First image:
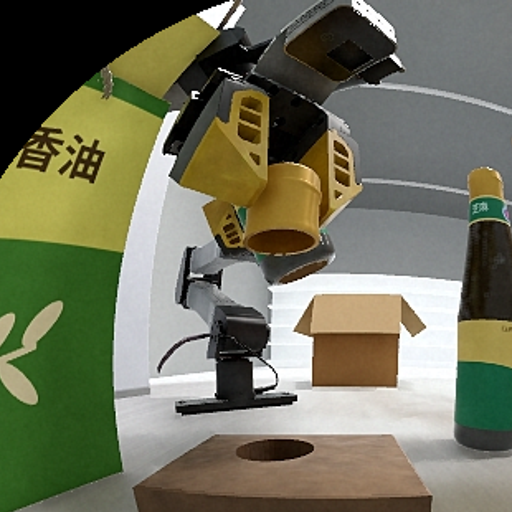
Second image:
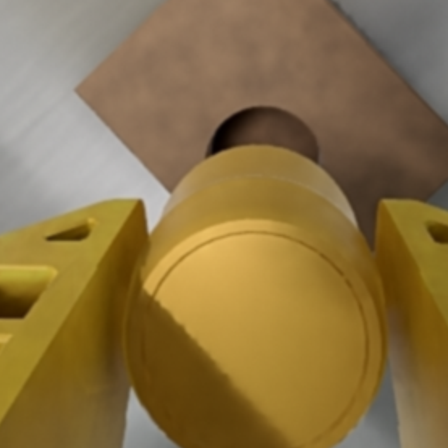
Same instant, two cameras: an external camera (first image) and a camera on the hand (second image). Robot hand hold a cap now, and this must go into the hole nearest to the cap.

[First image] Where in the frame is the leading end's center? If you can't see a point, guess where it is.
(281, 242)
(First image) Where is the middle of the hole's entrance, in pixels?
(274, 448)
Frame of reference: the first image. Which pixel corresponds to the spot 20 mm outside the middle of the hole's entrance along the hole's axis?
(272, 405)
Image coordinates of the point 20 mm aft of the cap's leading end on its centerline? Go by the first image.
(283, 204)
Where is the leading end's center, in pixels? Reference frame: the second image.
(257, 243)
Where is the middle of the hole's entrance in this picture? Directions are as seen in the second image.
(263, 165)
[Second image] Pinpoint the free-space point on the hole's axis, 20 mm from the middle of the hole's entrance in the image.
(261, 180)
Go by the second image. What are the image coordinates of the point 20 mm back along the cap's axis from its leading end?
(256, 294)
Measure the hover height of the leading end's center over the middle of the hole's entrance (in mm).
92.2
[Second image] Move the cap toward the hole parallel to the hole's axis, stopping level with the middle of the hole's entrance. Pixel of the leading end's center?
(267, 145)
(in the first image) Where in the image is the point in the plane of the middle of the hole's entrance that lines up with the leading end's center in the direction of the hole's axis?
(279, 452)
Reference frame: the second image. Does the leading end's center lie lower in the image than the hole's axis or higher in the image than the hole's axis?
higher
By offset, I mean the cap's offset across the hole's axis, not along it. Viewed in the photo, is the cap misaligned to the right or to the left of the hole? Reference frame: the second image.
Right
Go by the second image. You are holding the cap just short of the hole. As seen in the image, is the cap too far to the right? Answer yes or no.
Yes
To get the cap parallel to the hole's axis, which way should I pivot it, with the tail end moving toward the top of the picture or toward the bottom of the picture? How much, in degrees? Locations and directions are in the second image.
1 deg up
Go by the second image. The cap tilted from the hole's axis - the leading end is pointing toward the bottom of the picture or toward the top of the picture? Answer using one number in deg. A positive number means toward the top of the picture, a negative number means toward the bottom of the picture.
1
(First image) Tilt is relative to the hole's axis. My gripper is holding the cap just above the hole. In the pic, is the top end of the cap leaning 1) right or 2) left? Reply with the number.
2
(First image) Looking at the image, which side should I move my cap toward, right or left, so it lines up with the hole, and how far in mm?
Left, 2.4 mm
